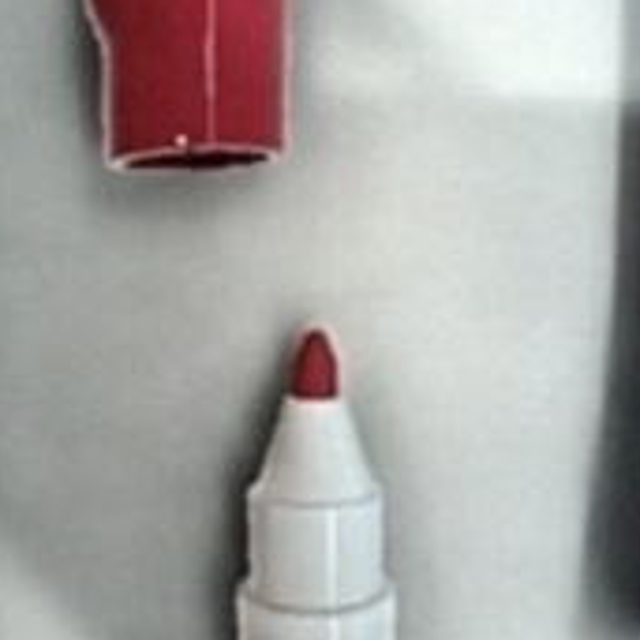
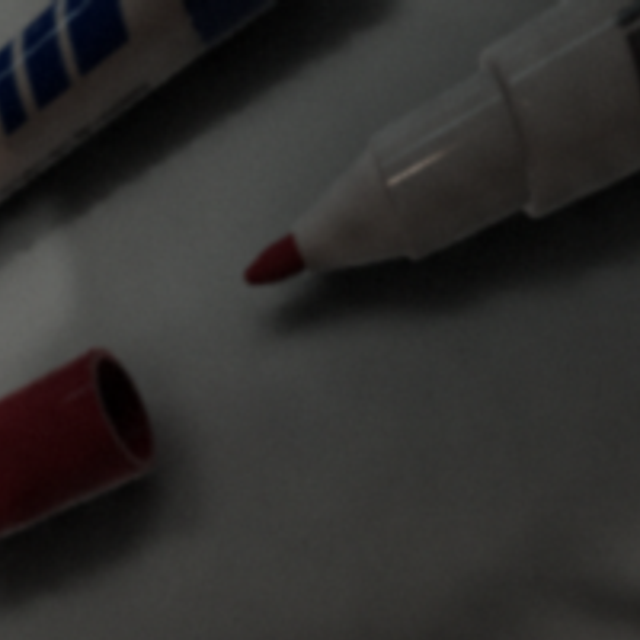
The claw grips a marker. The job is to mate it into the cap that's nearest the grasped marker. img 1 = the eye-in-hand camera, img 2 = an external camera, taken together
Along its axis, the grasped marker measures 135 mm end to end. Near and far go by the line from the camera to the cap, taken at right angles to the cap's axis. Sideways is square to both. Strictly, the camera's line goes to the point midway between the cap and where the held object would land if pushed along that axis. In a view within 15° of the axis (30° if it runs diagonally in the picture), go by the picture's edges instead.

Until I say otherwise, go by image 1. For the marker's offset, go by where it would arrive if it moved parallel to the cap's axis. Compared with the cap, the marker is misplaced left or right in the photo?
Right
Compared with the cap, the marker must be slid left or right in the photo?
Left
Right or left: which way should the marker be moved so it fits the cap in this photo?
left
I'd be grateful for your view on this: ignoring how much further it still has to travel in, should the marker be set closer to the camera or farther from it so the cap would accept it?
closer
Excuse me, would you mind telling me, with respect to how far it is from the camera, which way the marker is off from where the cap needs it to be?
Too far from the camera
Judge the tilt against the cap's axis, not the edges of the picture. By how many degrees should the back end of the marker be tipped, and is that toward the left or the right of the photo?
2°, toward the right.
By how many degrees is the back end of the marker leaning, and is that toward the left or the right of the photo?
2°, toward the left.
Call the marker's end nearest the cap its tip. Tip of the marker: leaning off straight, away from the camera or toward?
Away
